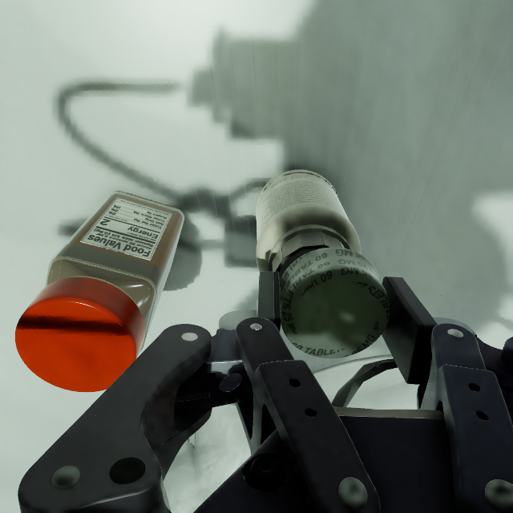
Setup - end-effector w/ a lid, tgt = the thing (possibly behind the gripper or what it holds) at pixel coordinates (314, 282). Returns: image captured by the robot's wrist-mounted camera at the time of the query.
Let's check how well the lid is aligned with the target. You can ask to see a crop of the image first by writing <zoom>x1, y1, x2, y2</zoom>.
<zoom>230, 180, 420, 370</zoom>
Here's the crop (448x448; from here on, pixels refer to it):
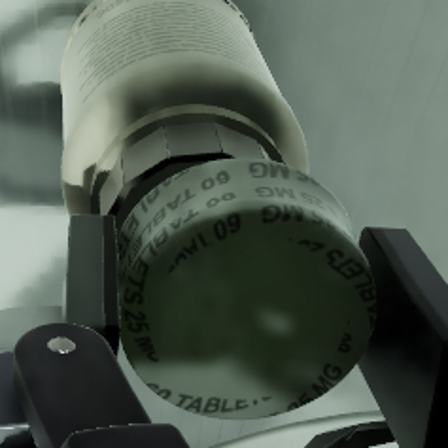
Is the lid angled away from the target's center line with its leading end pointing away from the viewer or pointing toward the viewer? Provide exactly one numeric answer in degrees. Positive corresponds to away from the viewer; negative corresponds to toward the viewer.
0
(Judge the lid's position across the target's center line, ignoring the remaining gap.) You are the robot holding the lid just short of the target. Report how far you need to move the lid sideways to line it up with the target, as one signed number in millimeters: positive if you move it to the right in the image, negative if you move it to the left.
-4.3 mm
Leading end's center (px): [233, 267]
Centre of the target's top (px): [199, 240]
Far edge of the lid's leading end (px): [257, 362]
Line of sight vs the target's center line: 31 degrees
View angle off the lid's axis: 33 degrees
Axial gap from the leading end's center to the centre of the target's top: 10.4 mm
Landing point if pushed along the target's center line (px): [224, 235]
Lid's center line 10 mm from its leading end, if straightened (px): [243, 302]
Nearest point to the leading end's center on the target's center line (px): [207, 273]
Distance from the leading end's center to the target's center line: 4.3 mm
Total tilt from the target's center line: 1 degree
